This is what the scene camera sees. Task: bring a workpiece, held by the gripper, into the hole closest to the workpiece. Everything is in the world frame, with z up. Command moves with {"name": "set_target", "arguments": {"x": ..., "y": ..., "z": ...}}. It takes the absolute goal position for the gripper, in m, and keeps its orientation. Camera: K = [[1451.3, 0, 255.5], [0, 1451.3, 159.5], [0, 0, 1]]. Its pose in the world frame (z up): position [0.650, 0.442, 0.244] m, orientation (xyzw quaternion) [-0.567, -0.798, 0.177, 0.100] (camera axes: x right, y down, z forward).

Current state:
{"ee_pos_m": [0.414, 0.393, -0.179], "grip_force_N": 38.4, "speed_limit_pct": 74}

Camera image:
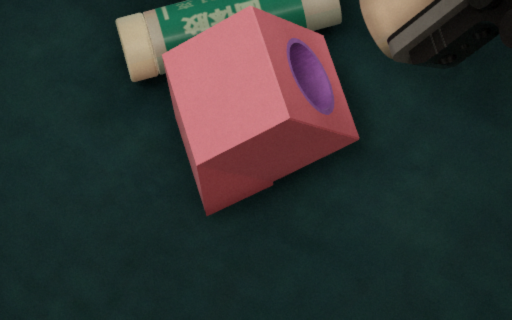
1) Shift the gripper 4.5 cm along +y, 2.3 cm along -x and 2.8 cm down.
{"name": "set_target", "arguments": {"x": 0.391, "y": 0.438, "z": -0.207}}
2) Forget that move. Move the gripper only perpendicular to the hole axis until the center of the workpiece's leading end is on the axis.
{"name": "set_target", "arguments": {"x": 0.416, "y": 0.396, "z": -0.181}}
